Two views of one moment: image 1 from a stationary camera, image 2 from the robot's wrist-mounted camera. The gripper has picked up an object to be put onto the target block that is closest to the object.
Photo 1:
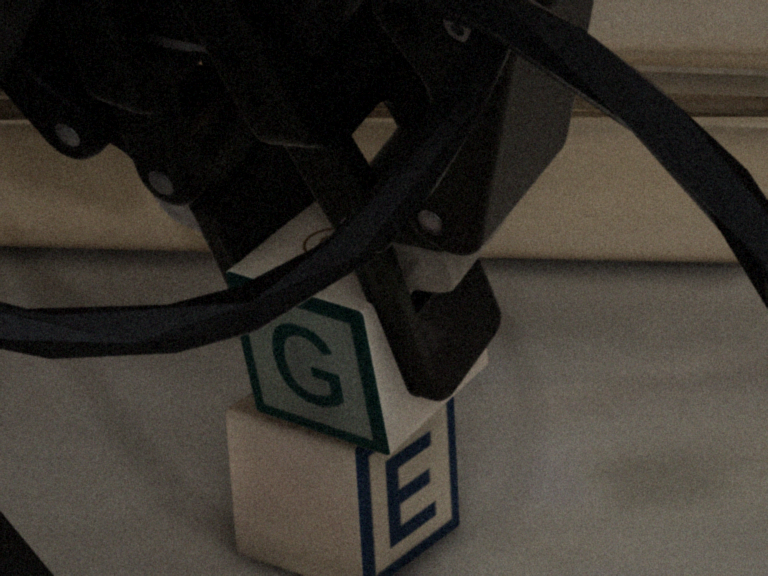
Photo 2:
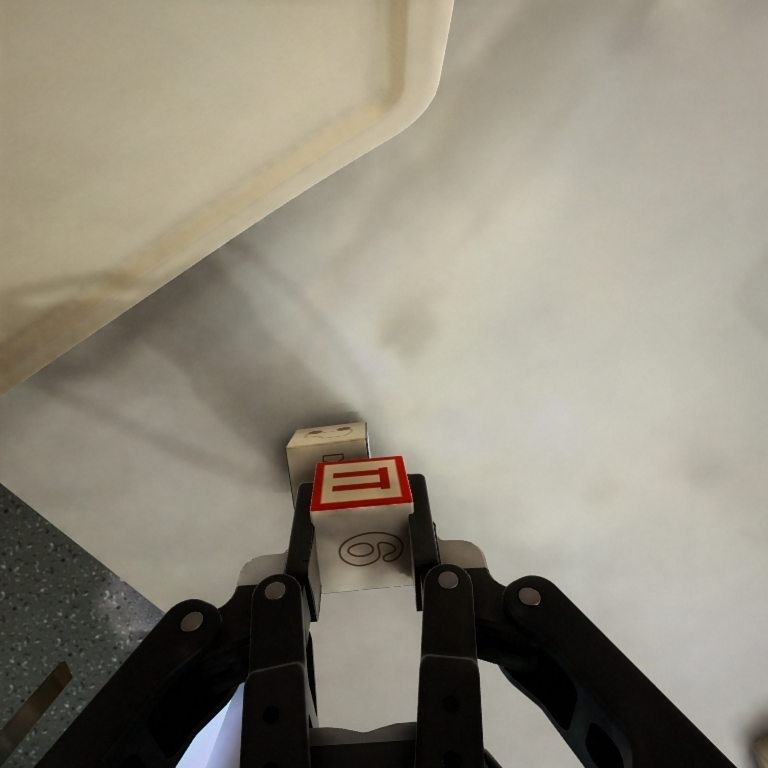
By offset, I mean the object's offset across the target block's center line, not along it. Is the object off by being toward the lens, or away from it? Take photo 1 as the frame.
Toward the lens, 10.4 mm.

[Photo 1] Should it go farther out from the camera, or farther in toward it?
Farther out from the camera, 10.4 mm.

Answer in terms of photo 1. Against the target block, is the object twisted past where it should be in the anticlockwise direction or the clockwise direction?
clockwise

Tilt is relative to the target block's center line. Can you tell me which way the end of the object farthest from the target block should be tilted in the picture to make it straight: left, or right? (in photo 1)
Right

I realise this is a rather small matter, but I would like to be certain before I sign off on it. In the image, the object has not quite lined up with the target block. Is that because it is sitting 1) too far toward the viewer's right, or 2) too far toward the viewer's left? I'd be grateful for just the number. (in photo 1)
1

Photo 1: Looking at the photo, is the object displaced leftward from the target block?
No

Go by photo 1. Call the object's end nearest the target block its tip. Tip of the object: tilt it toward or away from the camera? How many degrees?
Toward, 9°

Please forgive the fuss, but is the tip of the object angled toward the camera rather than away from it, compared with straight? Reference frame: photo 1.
No

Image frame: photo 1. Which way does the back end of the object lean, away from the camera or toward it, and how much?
Toward the camera, 9 degrees.
